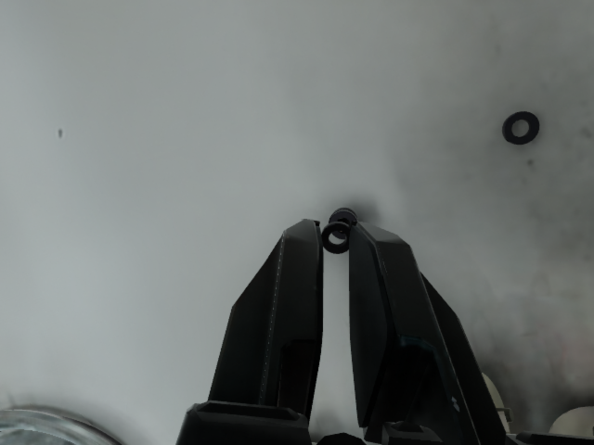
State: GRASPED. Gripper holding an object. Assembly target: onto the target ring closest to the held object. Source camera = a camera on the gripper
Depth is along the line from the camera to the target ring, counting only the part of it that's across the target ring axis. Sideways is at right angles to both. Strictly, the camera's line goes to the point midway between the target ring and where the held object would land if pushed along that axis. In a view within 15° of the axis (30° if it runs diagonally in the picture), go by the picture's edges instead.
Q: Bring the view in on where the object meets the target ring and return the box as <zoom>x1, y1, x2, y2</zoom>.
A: <zoom>280, 180, 380, 280</zoom>
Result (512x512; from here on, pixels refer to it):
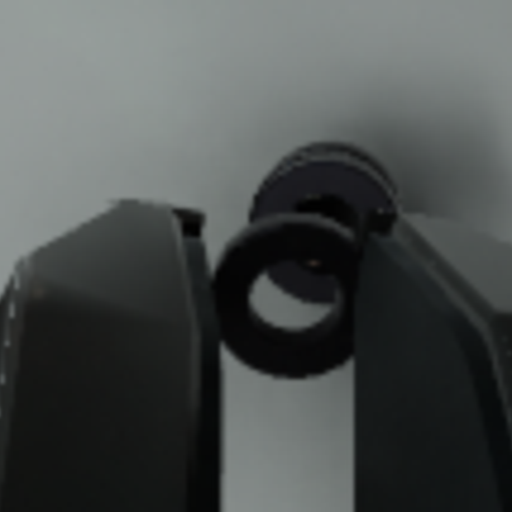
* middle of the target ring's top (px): (325, 235)
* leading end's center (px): (293, 288)
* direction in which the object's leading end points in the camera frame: [0.05, -0.35, 0.94]
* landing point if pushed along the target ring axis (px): (320, 231)
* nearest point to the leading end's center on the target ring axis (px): (298, 293)
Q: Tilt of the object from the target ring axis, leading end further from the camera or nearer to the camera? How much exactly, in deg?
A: Unclear from this view: somewhere between 26° nearer and 3° further. I'd look again from closer, or from another side.
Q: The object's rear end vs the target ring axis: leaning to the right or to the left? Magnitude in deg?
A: Can't tell exactly from this view: probably between 2° right and 31° right. A closer look or another angle would help.
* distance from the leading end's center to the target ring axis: 0.4 mm
